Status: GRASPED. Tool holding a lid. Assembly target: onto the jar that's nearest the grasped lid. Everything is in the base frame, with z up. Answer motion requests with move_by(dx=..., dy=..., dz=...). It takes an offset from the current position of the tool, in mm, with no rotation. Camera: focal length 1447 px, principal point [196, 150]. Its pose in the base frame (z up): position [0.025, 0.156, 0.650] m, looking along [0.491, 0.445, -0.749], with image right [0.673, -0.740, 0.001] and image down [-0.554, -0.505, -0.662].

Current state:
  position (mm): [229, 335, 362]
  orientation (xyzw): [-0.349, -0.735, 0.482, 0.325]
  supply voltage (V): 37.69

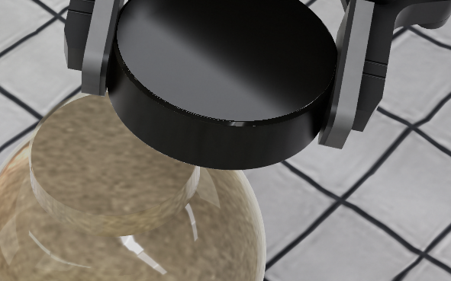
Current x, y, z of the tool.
[229, 335, 362]

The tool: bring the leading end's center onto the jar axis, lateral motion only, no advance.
move_by(dx=-15, dy=28, dz=0)

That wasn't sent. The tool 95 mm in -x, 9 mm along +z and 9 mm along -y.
move_by(dx=-95, dy=-9, dz=9)

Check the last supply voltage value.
37.69 V
